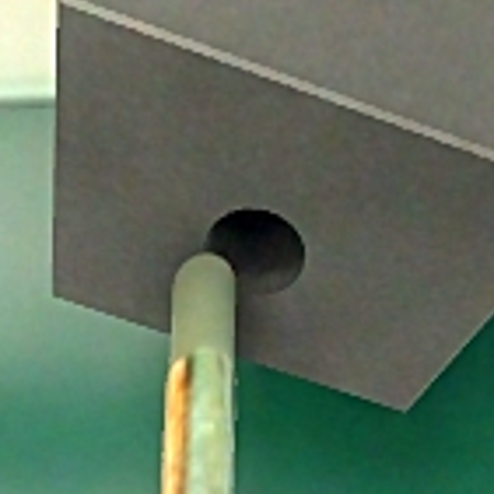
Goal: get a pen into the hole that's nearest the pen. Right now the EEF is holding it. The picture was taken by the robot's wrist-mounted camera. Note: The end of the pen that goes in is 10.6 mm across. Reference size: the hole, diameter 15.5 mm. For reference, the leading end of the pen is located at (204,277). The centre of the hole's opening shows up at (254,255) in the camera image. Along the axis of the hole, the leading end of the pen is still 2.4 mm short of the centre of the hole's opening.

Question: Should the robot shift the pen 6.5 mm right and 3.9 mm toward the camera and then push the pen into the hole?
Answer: Not yet. Swing the pen's back end 11.5 degrees left and 6.4 degrees away from the camera, pivoting on its leading end. Then make that move, and slide it straight in.
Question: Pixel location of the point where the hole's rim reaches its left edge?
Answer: (204,240)
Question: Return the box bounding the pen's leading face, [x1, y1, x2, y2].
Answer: [173, 248, 235, 303]
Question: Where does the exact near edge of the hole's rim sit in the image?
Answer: (267,210)
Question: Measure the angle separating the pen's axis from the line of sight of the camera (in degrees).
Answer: 45.0 degrees
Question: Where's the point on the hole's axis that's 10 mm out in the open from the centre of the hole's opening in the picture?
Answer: (237,316)
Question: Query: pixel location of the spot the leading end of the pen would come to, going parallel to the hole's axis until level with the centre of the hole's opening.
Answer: (208,263)
